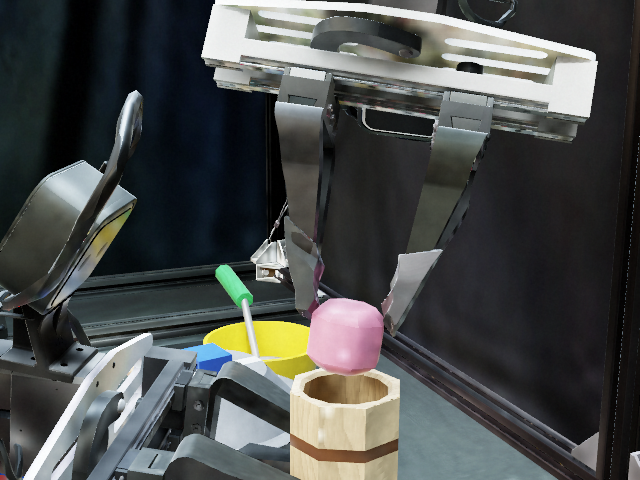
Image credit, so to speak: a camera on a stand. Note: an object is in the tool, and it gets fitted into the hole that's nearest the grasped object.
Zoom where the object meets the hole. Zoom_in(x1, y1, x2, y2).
zoom_in(240, 240, 440, 440)
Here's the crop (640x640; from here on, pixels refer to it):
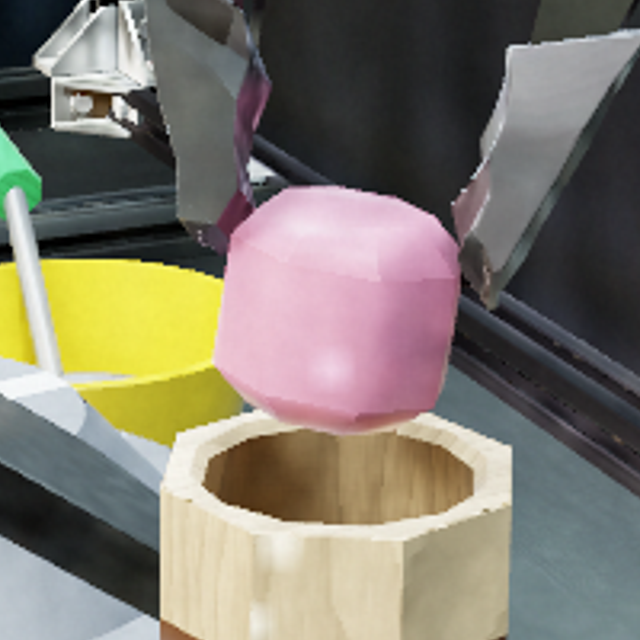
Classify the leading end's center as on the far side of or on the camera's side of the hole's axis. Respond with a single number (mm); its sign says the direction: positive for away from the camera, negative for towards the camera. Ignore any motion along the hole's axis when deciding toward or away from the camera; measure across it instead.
-2.1
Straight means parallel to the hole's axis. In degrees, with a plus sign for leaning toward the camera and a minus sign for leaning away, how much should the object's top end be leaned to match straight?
+2.9°
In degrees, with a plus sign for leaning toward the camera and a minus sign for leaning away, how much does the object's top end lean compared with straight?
-2.9°
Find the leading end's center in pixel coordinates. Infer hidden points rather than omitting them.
x=324, y=407
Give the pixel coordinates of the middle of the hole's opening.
x=340, y=466
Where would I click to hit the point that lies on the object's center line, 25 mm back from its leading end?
x=355, y=209
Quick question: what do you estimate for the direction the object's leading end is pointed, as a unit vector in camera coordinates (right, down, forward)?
[-0.15, 0.97, 0.18]
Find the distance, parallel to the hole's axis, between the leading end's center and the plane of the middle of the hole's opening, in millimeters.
8.5 mm
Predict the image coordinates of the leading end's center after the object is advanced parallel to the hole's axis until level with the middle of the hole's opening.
x=323, y=473
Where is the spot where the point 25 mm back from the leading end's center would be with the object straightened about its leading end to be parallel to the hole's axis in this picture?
x=326, y=209
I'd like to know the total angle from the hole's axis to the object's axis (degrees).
8.6°
